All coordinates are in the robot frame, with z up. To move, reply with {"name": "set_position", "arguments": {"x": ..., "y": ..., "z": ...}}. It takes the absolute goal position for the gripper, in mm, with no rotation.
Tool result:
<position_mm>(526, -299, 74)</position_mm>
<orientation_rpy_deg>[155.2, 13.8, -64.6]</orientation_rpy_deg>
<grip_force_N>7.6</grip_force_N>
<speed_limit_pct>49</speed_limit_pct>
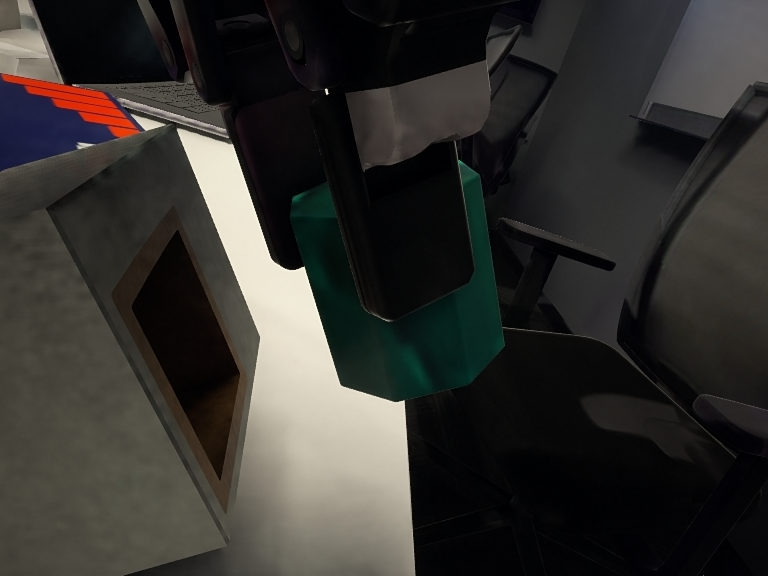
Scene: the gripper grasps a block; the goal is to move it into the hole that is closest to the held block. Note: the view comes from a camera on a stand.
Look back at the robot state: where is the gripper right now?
(526, -299, 74)

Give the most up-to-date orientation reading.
[155.2, 13.8, -64.6]

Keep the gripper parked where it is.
{"name": "set_position", "arguments": {"x": 526, "y": -299, "z": 74}}
